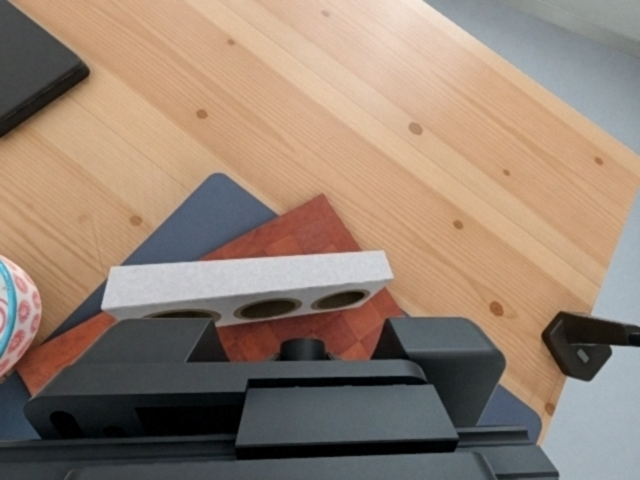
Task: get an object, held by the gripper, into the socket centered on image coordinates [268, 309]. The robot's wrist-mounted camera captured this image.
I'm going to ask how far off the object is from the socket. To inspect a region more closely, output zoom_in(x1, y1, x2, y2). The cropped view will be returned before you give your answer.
zoom_in(200, 240, 400, 440)
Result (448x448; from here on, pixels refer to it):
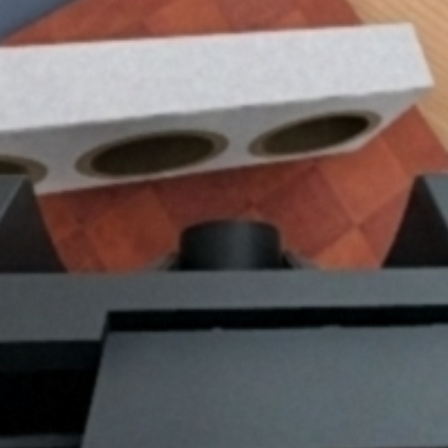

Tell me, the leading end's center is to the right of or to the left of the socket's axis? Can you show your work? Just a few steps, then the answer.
Leading end at (231, 234), socket at (154, 156)
Gap along the axis ≈ 23.2 mm
Pushed straight in, it lands at (218, 153)
Its miss has a component of 64.1 px to the right
Scale that way ≈ 3.48 px/mm
Offset = 64.1 / 3.48 = 18.4 mm
Final answer: Right

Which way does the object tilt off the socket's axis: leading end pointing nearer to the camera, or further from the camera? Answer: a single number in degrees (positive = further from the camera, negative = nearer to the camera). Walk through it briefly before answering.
If it were straight, the object would be seen about 83° from end-on
It's seen about 74° from end-on
Its rear end leans 83 - 74 = 9° nearer to the camera, so its leading end points further from the camera
Final answer: 9

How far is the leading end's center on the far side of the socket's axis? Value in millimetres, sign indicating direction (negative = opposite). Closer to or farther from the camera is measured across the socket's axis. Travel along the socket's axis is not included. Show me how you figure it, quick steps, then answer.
Leading end at (231, 234), socket at (154, 156)
Gap along the axis ≈ 23.2 mm
Pushed straight in, it lands at (218, 153)
Its miss has a component of 7.9 px further from the camera
Scale that way ≈ 0.95 px/mm
Offset = 7.9 / 0.95 = 8.3 mm
Final answer: 8.3

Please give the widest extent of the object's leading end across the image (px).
103 px

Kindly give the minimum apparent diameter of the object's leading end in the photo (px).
30 px

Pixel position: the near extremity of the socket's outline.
(148, 138)

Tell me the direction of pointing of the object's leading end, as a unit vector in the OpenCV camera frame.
[-0.03, -0.78, 0.63]

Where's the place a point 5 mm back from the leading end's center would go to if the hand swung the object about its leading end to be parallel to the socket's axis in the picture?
(234, 253)

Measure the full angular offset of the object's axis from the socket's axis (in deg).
13°
